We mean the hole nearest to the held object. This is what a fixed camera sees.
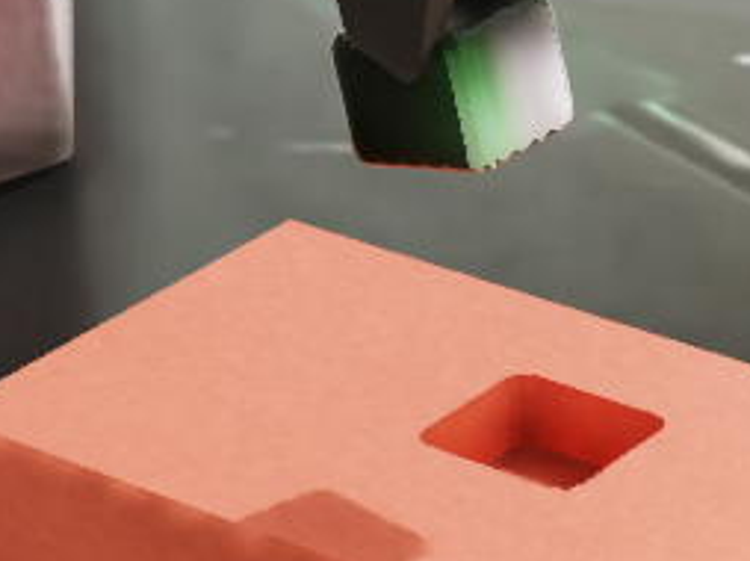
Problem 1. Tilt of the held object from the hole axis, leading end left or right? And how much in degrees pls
8.4° right
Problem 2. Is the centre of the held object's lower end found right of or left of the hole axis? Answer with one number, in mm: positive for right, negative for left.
-4.4
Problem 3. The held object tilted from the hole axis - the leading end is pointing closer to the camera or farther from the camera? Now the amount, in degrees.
7.8° closer
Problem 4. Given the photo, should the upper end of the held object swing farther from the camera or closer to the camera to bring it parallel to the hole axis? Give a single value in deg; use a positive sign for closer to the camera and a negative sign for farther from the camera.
7.8
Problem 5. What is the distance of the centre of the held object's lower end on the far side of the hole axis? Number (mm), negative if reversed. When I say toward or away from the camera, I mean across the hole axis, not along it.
-1.2
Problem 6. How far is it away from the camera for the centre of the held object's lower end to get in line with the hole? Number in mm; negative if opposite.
1.2
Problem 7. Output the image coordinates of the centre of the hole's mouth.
(542, 429)
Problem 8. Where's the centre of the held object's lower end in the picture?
(467, 147)
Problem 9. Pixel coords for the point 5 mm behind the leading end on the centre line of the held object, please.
(453, 85)
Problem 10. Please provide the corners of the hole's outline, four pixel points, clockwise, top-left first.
(408, 438), (518, 369), (675, 420), (567, 493)
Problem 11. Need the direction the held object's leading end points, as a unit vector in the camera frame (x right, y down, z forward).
[0.18, 0.90, 0.39]
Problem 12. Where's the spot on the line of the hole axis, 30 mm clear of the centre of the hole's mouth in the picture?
(521, 84)
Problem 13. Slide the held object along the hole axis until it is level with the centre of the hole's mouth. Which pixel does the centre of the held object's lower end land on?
(487, 440)
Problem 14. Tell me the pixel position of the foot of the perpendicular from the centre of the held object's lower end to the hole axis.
(524, 137)
